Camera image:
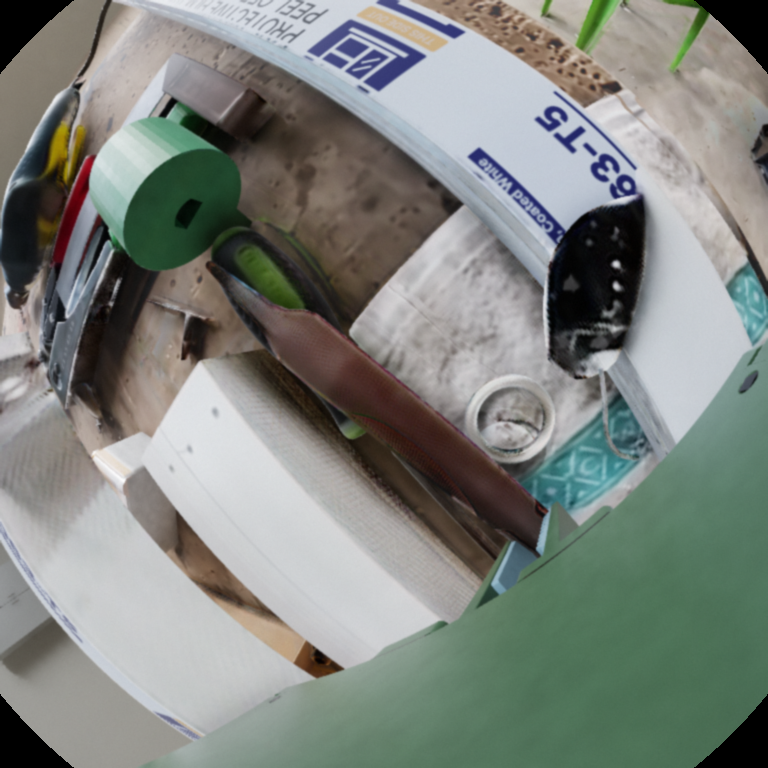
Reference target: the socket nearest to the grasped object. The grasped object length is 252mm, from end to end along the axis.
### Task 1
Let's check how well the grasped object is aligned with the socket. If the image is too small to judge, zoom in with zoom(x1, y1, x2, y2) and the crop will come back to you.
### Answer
zoom(100, 160, 260, 320)
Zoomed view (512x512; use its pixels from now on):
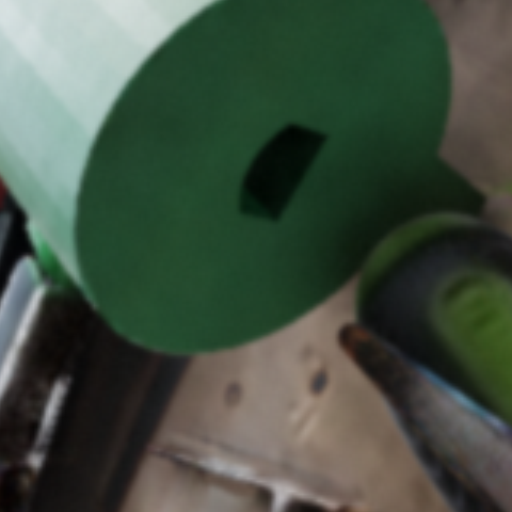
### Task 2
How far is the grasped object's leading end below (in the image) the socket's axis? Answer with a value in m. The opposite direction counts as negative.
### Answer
0.008
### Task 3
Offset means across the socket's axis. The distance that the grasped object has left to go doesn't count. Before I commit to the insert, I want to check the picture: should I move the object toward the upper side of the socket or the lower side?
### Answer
Move it toward the upper side in the picture.
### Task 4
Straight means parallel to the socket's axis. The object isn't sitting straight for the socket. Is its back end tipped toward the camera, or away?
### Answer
Away
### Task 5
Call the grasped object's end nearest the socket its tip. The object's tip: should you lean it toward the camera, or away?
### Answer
away
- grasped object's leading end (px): x=345, y=331
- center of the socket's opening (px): x=276, y=171
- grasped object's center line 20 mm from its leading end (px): x=454, y=427
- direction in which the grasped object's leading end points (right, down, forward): [-0.76, -0.64, -0.08]
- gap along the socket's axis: 0.029 m
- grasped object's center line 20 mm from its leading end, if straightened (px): x=441, y=427
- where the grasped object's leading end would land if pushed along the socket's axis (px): x=234, y=218
